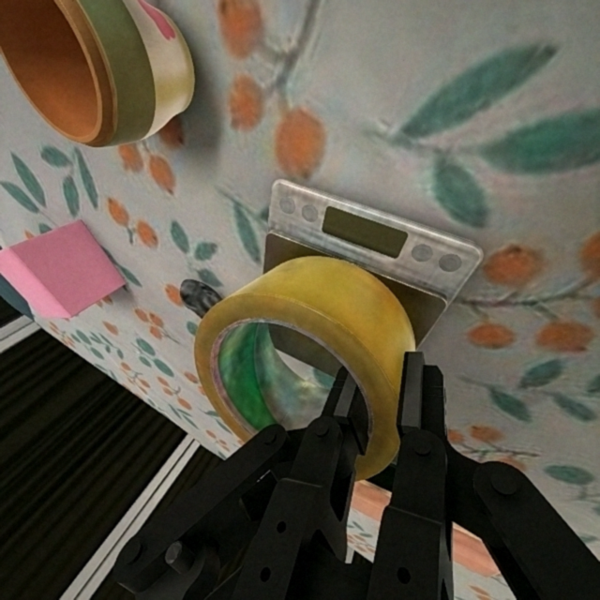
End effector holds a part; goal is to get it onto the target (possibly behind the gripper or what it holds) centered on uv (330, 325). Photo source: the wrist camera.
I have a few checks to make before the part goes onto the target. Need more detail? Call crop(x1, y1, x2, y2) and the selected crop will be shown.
crop(170, 160, 530, 520)
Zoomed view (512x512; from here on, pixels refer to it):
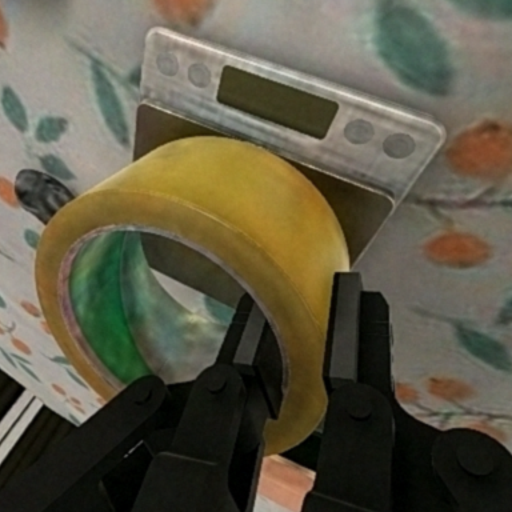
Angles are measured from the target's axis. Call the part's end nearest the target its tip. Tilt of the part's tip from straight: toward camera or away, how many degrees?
Away, 11°
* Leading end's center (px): (219, 253)
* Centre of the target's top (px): (228, 235)
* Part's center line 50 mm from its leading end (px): (163, 334)
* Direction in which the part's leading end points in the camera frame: [0.42, -0.40, 0.81]
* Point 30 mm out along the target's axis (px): (201, 285)
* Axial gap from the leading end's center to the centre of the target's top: 11.3 mm
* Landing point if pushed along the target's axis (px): (228, 236)
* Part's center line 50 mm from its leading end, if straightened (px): (164, 354)
